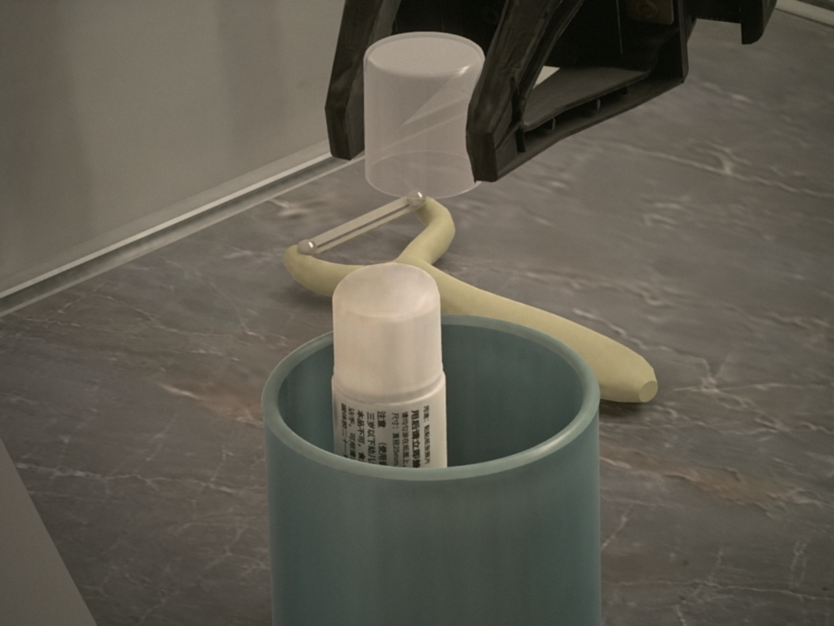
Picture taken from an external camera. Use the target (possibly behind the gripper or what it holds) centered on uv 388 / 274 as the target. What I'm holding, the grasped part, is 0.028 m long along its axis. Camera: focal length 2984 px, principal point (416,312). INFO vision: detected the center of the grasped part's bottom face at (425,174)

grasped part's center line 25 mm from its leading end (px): (424,65)
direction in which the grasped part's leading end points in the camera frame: [0.01, 0.89, 0.45]
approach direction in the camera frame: [0.03, 0.89, 0.46]
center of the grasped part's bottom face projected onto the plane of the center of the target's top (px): (428,276)
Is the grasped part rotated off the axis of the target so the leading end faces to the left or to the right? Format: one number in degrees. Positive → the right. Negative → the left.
-1
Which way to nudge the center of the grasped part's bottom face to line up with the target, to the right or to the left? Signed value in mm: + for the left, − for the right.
8.5
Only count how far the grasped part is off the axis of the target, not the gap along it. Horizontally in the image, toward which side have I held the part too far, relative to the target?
The right.
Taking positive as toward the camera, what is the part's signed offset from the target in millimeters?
+1.4 mm
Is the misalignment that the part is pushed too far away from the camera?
No
